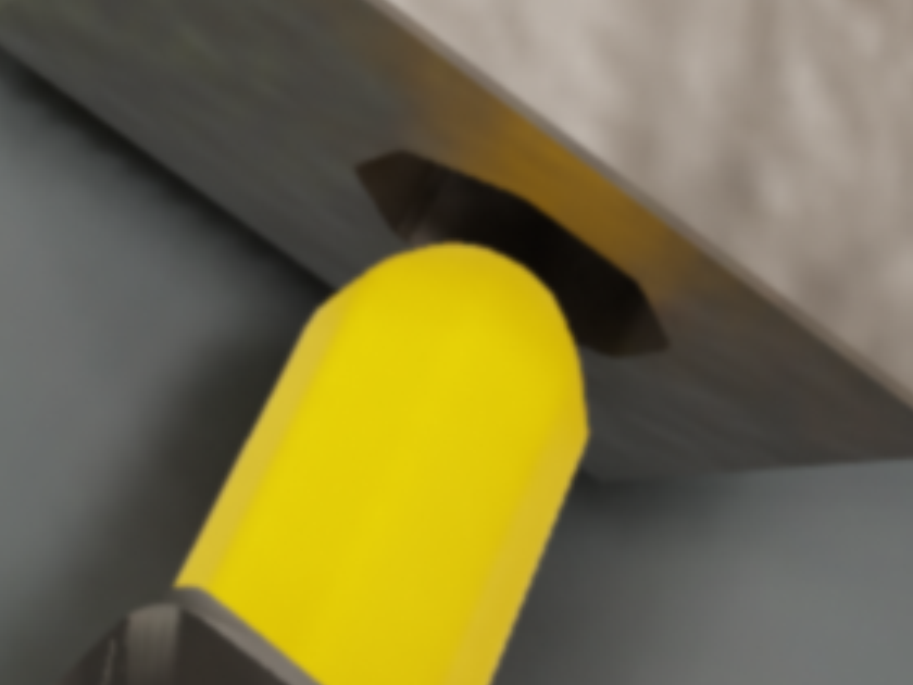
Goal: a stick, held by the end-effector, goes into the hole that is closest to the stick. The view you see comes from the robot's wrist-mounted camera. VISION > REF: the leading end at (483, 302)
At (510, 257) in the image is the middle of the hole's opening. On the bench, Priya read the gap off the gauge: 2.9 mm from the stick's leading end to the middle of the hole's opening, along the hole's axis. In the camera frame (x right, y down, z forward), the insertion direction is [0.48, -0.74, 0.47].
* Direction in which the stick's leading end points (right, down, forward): [0.33, -0.57, 0.76]
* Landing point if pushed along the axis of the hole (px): (505, 264)
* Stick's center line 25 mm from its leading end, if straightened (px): (280, 653)
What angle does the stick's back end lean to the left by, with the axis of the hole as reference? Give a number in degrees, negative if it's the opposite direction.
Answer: -4
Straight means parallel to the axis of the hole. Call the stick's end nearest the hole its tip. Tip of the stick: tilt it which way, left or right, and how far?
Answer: 4° to the right
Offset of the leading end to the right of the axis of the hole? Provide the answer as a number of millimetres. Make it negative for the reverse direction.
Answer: 0
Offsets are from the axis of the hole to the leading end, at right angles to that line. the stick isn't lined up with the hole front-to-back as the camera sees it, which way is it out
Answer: back, away from the camera
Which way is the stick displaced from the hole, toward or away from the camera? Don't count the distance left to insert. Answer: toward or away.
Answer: away
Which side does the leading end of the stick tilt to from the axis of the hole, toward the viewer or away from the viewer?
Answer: Away
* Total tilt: 21°
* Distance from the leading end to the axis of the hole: 2 mm
